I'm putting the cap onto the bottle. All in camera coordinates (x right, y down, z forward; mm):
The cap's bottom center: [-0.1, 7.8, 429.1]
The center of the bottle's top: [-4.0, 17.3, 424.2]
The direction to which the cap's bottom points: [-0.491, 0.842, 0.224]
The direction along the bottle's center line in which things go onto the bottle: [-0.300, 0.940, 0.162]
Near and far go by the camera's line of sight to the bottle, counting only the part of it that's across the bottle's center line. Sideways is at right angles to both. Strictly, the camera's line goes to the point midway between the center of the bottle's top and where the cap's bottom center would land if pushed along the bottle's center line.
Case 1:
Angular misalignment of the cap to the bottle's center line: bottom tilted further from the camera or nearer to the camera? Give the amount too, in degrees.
further, 4°

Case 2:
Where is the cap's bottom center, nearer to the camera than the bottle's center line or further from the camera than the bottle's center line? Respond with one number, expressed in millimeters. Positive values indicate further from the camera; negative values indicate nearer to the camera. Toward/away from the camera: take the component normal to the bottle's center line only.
6.5

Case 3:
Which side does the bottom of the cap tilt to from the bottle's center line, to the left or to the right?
left

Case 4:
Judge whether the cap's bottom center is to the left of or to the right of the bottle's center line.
right
